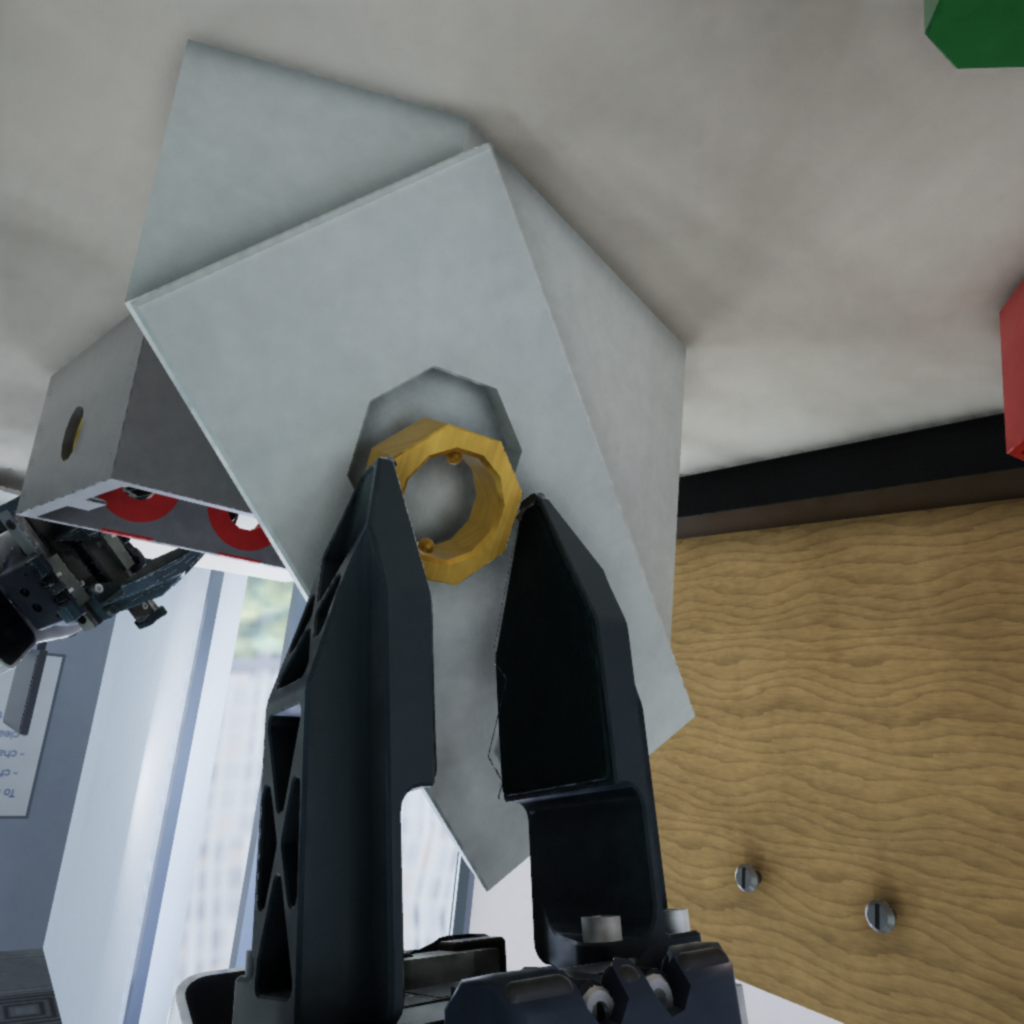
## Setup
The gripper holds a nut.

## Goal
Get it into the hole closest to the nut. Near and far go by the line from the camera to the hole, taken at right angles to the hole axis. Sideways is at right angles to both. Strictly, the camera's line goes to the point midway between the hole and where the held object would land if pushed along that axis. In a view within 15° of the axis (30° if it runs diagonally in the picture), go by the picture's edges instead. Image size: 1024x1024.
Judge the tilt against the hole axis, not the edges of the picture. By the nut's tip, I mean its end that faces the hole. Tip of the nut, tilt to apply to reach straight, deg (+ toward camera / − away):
-2°
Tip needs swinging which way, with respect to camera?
Away from the camera.
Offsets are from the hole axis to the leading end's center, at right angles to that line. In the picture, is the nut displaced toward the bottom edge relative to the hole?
Yes
